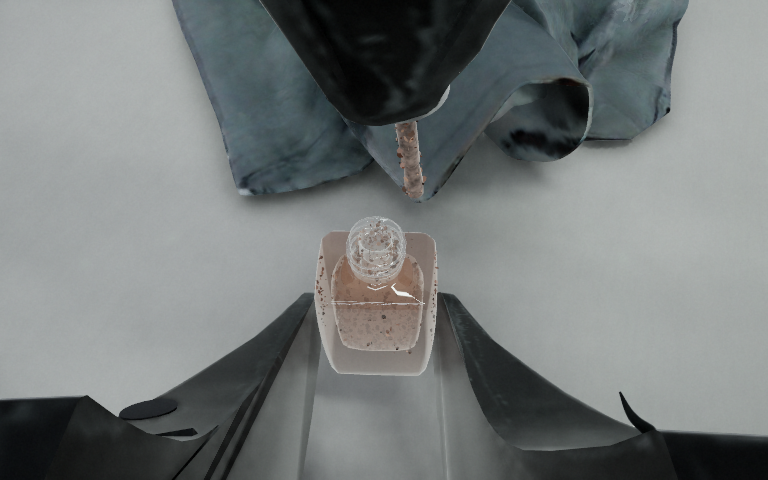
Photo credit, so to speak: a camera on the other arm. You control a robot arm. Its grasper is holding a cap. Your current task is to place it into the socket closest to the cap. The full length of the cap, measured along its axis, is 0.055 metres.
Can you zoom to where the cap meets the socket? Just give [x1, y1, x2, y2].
[300, 80, 540, 320]
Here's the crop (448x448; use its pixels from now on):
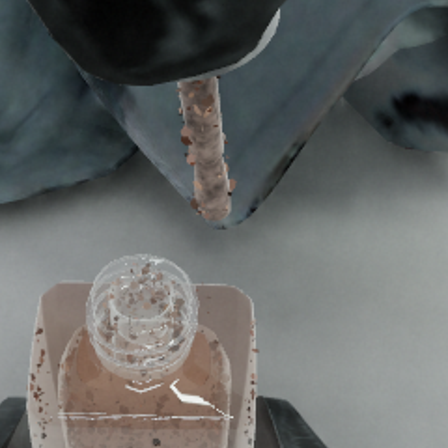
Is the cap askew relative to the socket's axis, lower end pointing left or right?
Right
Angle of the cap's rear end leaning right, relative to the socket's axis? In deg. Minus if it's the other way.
-8
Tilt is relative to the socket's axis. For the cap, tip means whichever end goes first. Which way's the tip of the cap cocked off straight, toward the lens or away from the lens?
Away
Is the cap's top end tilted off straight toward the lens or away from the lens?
Toward the lens, 2 degrees.
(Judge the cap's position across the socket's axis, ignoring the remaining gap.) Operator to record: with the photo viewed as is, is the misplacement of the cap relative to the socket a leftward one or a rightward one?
Rightward
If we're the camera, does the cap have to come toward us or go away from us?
toward us
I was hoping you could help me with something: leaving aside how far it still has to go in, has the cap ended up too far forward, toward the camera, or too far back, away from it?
back
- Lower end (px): [212, 211]
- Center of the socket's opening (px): [141, 292]
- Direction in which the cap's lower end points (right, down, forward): [0.13, 0.56, 0.82]
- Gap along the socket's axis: 7 mm
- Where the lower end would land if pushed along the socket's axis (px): [208, 255]
